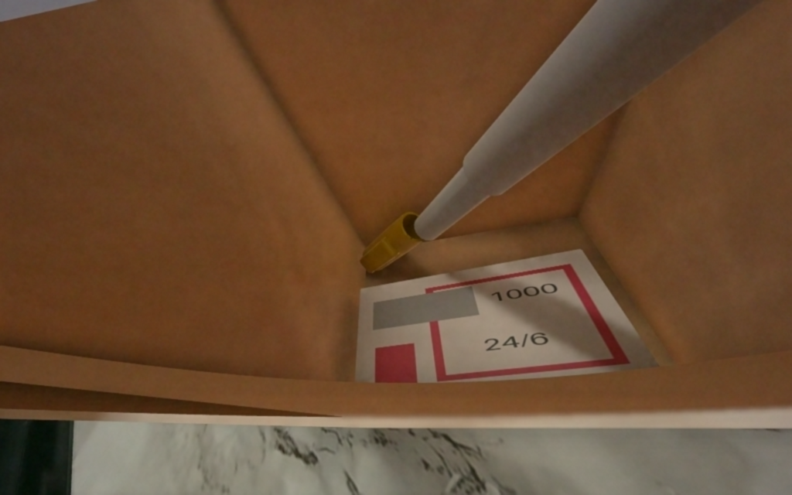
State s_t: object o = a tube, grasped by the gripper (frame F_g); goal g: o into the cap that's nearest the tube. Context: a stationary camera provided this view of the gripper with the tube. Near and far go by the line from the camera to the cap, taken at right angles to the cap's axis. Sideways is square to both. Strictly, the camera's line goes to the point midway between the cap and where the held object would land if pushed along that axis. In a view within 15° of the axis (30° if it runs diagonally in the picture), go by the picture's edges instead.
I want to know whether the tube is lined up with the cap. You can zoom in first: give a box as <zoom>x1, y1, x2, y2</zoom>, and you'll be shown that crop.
<zoom>390, 110, 550, 270</zoom>
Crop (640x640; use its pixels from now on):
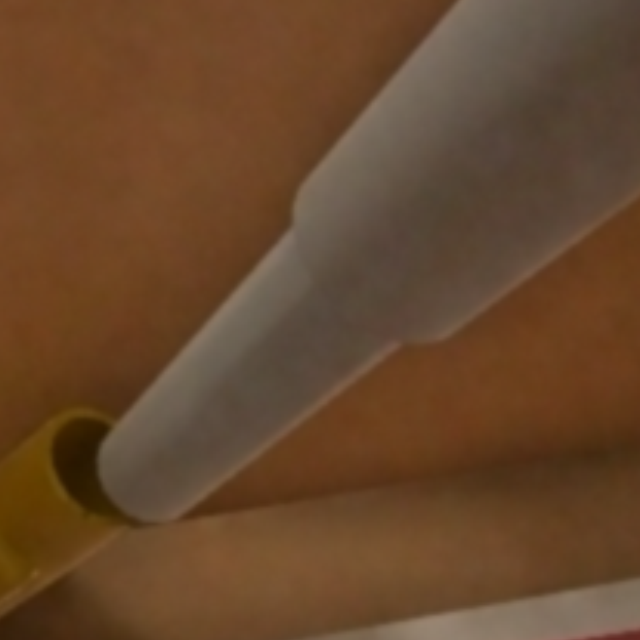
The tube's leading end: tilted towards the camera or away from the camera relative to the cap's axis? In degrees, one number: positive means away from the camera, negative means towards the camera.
13
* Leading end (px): [148, 471]
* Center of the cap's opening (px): [98, 466]
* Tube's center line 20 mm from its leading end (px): [311, 319]
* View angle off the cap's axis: 44°
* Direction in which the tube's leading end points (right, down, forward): [-0.29, 0.31, 0.91]
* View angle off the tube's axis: 34°
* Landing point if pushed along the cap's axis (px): [108, 500]
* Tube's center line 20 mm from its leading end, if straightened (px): [372, 307]
